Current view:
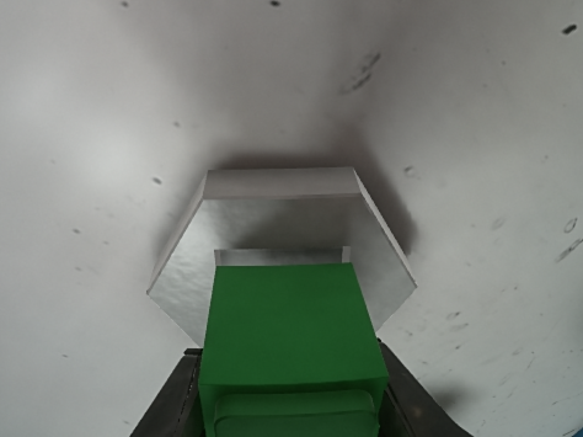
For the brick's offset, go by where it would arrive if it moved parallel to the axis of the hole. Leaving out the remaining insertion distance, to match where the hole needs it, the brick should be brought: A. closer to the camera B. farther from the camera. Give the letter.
B
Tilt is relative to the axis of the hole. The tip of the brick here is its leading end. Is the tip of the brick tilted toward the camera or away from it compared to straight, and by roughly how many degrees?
Away from the camera, 7.5°
